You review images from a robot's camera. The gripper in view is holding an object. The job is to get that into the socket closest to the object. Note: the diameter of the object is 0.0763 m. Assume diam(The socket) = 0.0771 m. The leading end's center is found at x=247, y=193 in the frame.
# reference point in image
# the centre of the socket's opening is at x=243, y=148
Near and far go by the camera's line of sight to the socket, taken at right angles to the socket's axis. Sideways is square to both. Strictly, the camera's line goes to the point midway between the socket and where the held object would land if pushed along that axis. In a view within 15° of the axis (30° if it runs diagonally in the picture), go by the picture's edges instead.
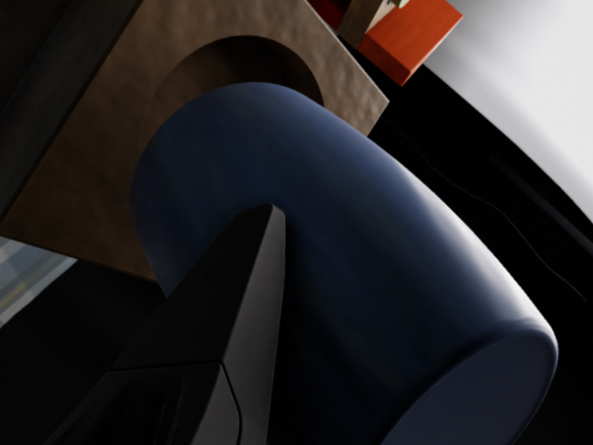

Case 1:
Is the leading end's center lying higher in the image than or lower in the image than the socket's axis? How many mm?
lower, 12.7 mm
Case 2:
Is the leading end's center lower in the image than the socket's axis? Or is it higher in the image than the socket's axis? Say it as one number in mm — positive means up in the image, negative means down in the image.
-12.7
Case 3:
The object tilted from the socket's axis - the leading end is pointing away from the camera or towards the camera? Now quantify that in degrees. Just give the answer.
away, 8°
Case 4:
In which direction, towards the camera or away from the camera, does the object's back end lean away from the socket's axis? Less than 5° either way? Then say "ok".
towards
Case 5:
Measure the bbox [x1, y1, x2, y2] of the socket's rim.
[136, 35, 325, 243]
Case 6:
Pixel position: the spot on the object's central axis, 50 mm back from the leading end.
x=318, y=272
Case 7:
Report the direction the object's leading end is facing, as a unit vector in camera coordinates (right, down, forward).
[-0.51, -0.47, 0.72]
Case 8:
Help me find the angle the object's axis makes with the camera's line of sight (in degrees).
34°
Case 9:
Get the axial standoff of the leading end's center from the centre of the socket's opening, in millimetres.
15.4 mm
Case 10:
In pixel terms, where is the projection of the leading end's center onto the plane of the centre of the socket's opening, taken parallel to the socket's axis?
x=225, y=177
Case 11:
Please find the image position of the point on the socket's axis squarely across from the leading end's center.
x=267, y=162
